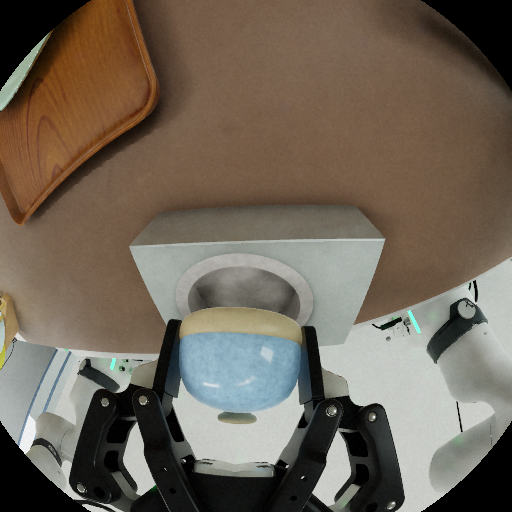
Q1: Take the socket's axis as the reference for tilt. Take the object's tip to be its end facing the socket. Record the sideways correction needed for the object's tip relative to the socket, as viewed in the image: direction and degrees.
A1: Right, 2°
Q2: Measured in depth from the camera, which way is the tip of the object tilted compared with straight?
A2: Toward the camera
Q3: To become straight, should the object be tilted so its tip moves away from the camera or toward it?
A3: It should be tilted so its tip moves away from the camera.
